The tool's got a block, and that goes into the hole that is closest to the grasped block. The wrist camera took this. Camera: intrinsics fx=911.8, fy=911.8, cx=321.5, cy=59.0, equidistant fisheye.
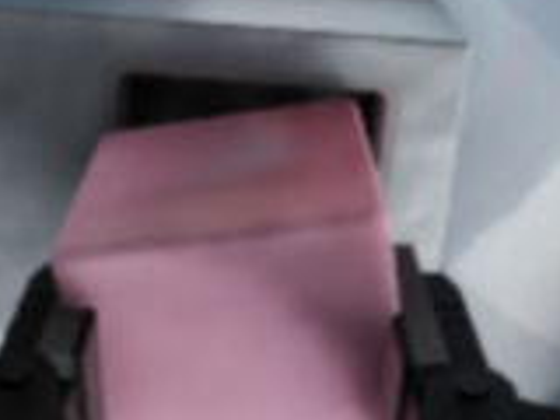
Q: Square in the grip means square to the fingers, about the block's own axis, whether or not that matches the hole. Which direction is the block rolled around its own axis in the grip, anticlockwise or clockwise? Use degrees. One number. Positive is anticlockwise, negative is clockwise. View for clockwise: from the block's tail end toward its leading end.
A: 11.0

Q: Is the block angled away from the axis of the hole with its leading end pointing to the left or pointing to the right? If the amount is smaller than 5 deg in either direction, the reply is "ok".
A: ok

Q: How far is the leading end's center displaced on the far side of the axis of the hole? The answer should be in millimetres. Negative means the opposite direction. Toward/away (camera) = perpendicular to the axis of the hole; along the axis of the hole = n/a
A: 4.7

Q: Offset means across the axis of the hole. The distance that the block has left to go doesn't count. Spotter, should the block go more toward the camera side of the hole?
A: Yes

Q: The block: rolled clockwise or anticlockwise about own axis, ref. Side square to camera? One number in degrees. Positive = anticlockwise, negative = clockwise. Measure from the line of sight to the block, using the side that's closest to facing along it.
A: 11.5

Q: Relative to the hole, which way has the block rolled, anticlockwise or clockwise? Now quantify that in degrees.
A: 13.2 deg anticlockwise
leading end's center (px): (247, 227)
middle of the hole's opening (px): (244, 204)
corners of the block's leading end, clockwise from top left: (100, 131), (354, 94), (383, 312), (154, 343)
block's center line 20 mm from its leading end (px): (245, 278)
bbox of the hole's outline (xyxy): [116, 70, 387, 320]
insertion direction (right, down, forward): [-0.04, -0.29, 0.96]
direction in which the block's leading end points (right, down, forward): [-0.06, -0.28, 0.96]
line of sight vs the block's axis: 27.1 deg
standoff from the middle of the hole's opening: 0.7 mm
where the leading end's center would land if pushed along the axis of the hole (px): (247, 226)
